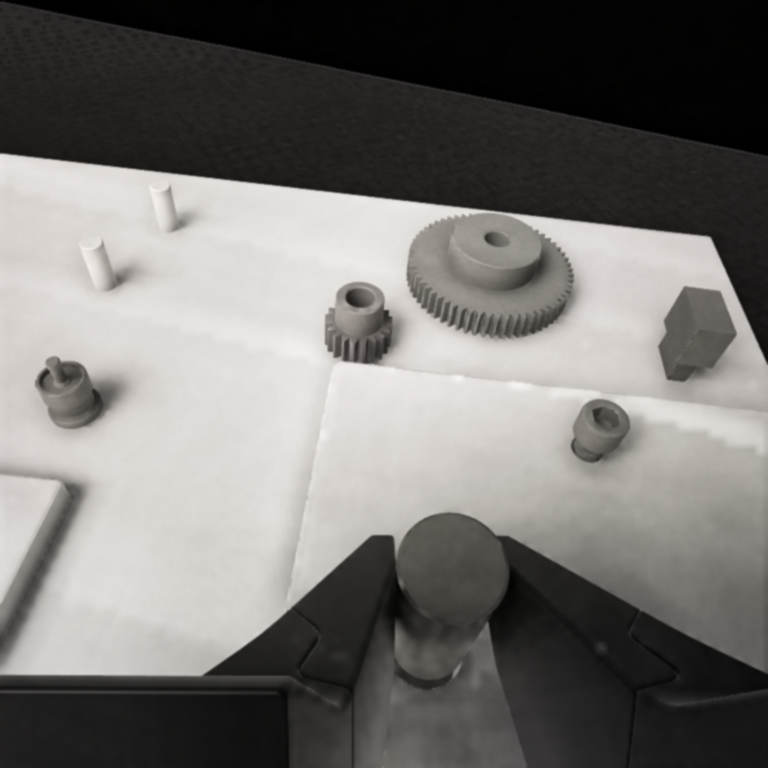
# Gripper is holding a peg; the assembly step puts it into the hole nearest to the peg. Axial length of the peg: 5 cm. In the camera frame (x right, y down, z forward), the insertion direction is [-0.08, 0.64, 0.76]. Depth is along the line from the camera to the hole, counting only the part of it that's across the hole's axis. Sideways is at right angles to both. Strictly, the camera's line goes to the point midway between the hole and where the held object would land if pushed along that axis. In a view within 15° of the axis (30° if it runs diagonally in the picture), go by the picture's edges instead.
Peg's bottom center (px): [428, 638]
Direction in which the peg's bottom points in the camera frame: [-0.01, 0.56, 0.83]
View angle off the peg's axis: 12°
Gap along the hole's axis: 6.0 mm
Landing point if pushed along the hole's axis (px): [424, 646]
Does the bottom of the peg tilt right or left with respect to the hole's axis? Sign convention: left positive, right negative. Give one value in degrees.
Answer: -1
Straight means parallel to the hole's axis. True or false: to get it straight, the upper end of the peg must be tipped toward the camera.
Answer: False
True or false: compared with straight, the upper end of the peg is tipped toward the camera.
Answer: True
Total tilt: 7°
